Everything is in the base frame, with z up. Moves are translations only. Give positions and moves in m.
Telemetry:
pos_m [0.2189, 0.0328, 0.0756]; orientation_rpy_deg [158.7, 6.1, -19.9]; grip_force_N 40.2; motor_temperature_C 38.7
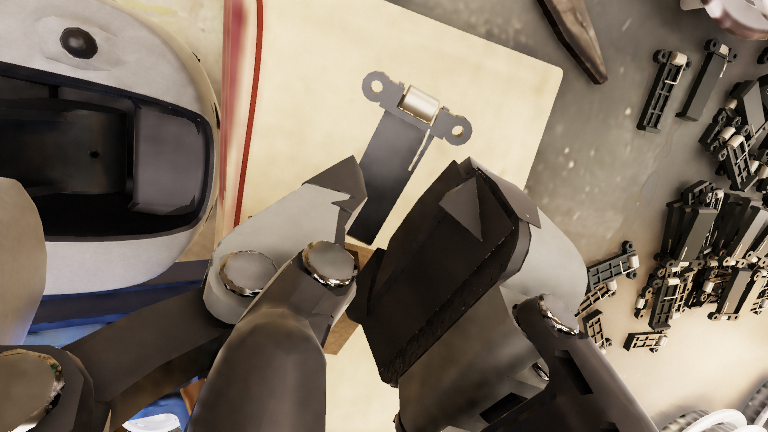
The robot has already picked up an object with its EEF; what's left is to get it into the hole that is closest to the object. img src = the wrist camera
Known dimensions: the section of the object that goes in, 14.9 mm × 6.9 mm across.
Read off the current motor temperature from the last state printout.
38.7 C
